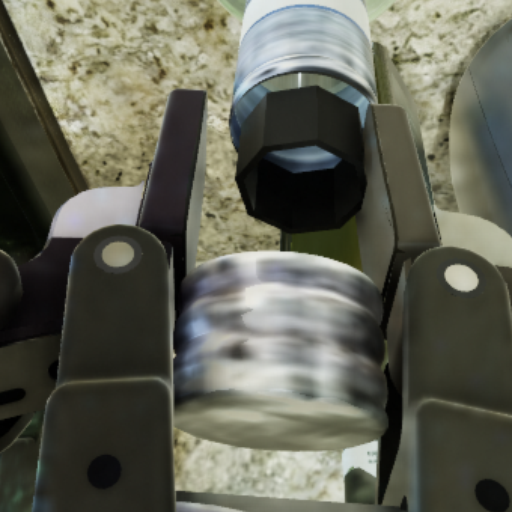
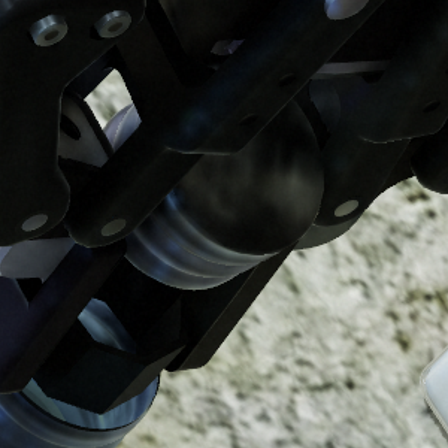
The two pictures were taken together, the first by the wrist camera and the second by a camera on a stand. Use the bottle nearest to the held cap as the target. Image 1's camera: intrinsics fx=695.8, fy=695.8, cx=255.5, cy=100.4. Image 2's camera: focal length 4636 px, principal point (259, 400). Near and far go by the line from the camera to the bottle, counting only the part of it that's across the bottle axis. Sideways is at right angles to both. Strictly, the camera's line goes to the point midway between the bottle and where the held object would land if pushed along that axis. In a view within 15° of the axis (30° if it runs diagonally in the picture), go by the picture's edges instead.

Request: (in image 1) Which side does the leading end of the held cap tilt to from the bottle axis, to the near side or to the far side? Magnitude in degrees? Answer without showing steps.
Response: 13.3° to the near side
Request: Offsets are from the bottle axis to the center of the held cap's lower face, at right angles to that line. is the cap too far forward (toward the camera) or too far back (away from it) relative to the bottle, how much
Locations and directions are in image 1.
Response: too far forward, 3.1 mm
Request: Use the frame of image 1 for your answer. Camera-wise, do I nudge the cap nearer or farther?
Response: farther
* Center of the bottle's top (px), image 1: (303, 189)
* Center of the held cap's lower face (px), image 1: (280, 294)
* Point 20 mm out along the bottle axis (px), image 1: (302, 282)
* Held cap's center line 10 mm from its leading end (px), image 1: (277, 363)
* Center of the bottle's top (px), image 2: (122, 295)
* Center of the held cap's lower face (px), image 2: (173, 195)
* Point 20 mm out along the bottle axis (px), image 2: (184, 226)
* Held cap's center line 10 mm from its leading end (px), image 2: (211, 173)
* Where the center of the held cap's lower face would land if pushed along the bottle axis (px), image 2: (97, 281)
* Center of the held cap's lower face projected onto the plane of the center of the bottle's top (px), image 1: (285, 176)
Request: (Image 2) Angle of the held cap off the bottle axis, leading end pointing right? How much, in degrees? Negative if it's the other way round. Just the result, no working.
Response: -11.6
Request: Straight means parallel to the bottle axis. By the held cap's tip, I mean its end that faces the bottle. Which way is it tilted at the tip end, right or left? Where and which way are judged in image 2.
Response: left
